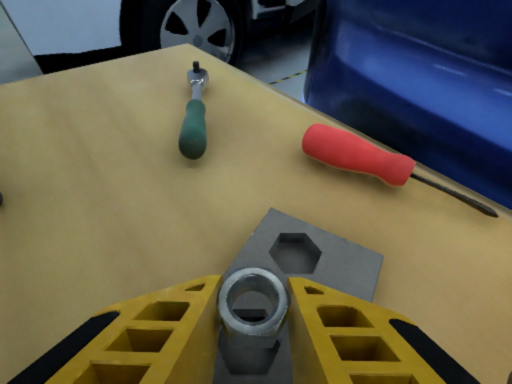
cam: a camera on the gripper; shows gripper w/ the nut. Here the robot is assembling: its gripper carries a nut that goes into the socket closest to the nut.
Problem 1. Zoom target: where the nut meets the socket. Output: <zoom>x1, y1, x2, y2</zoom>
<zoom>180, 240, 320, 380</zoom>
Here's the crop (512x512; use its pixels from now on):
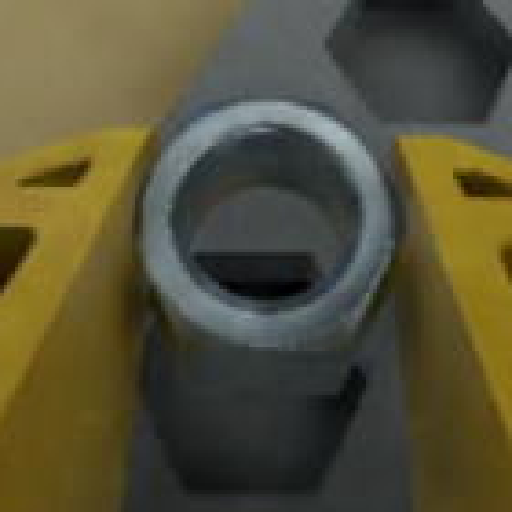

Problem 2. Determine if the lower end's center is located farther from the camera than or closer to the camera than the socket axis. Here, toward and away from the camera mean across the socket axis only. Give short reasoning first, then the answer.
Lower end at (265, 268), socket at (251, 363)
Gap along the axis ≈ 22.6 mm
Pushed straight in, it lands at (267, 341)
Its miss has a component of 20.5 px farther from the camera
Scale that way ≈ 9.98 px/mm
Offset = 20.5 / 9.98 = 2.1 mm
So: Farther

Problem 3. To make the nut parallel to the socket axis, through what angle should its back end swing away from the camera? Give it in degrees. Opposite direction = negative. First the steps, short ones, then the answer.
Lower end at (265, 268)
10 mm back along its center line: (266, 219)
If it were straight, that would be at (263, 226)
The difference has a component of 7.3 px farther from the camera
At about 11.6 px/mm, that's 7.3 / 11.6 = 0.6 mm
Its back end leans asin(0.6 / 10) = 3° that way, so its lower end points closer to the camera
So: -3
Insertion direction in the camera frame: [0.00, 0.70, 0.72]
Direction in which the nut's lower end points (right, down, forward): [-0.02, 0.74, 0.67]
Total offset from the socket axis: 2.7 mm
